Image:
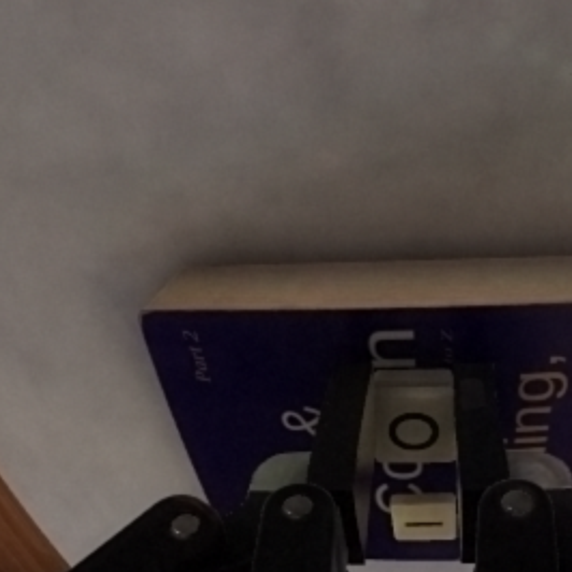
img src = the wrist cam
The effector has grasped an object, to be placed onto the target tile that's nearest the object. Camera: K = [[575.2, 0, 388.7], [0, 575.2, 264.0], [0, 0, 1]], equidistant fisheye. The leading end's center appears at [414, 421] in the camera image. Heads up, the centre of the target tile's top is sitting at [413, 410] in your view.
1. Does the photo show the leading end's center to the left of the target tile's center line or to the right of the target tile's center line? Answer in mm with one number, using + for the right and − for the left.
+0.3
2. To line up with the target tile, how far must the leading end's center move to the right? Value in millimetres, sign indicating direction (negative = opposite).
-0.3
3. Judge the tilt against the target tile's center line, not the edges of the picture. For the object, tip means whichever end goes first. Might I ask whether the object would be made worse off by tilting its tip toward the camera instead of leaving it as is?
No
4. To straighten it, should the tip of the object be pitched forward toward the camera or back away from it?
The tip should be pitched forward toward the camera.
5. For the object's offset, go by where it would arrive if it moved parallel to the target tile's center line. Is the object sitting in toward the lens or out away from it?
in
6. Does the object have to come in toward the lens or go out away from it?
out
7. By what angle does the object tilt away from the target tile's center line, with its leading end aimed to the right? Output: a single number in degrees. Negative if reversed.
0
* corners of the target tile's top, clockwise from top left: [371, 380], [453, 379], [453, 437], [377, 437]
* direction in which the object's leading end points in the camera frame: [0.07, -0.31, 0.95]
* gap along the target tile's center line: 6.2 mm
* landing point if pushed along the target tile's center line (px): [415, 404]
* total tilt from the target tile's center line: 10°
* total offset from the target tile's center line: 2.0 mm
